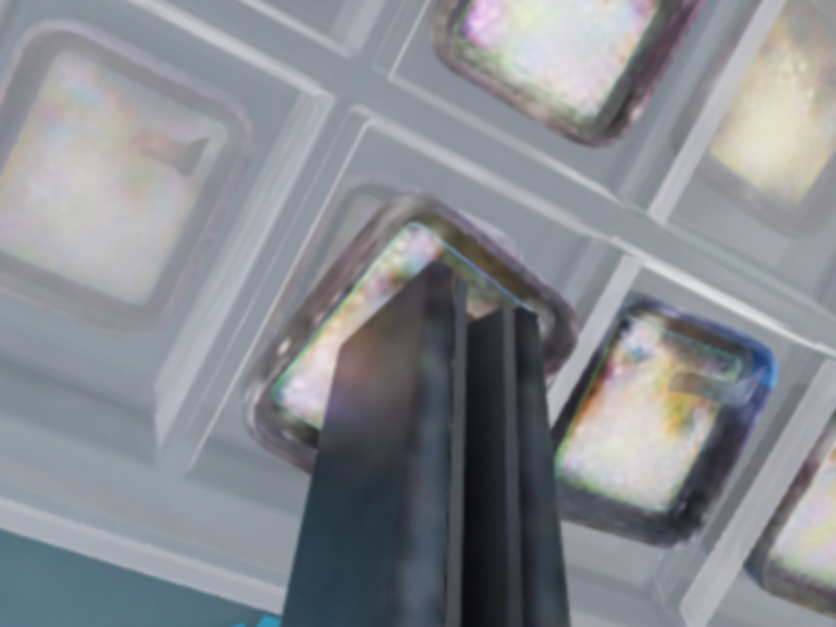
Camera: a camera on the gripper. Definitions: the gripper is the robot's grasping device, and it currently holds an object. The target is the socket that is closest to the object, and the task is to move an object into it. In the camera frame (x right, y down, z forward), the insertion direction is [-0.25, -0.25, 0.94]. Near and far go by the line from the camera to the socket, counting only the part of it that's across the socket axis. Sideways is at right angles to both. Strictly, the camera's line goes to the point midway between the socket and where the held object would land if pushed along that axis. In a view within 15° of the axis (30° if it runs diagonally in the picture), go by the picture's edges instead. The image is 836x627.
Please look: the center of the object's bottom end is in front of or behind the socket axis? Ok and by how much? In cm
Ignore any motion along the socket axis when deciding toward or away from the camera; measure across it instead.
in front, 0.30 cm
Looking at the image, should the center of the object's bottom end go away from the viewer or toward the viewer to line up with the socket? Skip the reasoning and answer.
away
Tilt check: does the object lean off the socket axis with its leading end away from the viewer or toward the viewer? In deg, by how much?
toward, 6°
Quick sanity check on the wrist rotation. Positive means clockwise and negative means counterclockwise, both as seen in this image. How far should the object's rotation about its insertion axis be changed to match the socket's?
-11°
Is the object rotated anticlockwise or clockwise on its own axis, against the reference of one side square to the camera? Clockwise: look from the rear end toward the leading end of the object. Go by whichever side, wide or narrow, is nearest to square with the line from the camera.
anticlockwise
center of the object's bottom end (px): [405, 349]
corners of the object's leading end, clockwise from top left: [405, 169], [574, 305], [405, 505], [220, 397]
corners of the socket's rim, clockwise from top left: [372, 108], [627, 245], [446, 567], [184, 476]
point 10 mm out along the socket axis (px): [425, 379]
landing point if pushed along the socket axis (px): [402, 343]
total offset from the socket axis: 0.31 cm
